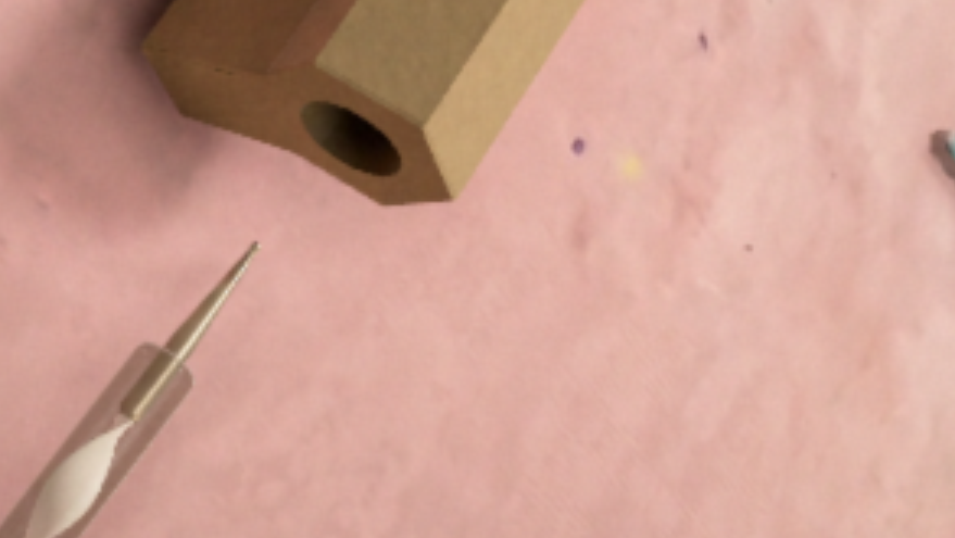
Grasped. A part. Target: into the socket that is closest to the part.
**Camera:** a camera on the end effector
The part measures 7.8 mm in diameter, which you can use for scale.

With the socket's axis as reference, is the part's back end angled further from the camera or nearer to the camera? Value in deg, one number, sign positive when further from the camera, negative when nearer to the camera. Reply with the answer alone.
5.0
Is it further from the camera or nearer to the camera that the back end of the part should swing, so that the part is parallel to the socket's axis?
Nearer
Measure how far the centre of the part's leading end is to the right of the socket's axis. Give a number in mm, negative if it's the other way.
-1.9
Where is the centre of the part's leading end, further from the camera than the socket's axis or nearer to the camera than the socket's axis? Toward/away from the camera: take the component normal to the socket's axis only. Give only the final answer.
Further
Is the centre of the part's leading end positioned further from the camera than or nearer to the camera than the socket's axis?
Further
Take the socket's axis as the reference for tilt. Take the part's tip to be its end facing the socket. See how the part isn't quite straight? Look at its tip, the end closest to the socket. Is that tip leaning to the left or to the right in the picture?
Right
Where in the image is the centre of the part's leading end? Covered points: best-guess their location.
(258, 243)
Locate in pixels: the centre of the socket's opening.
(350, 139)
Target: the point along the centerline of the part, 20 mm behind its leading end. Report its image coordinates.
(152, 383)
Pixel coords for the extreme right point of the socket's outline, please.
(399, 171)
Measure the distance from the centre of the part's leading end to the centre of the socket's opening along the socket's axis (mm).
15.1 mm
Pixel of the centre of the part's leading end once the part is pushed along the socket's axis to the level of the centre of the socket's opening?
(328, 141)
